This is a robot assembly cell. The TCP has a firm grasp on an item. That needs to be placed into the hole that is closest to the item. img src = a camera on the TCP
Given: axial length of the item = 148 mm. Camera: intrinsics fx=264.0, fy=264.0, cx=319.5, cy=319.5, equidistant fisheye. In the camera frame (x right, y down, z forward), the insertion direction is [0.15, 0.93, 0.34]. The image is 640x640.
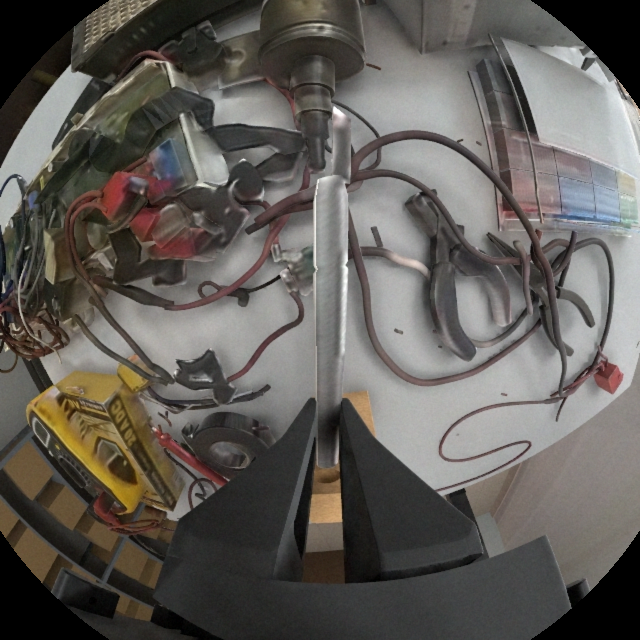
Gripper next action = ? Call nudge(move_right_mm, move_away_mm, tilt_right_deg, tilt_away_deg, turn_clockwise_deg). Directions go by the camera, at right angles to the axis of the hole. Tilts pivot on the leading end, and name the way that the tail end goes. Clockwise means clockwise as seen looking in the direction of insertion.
nudge(-1.1, -1.9, -7, 7, 0)
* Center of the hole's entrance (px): (326, 475)
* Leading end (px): (326, 465)
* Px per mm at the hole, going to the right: 1.9
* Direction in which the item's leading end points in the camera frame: [0.00, 0.90, 0.43]
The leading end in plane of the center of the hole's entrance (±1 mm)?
No
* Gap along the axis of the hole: 6.5 mm
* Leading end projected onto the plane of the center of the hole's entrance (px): (328, 472)
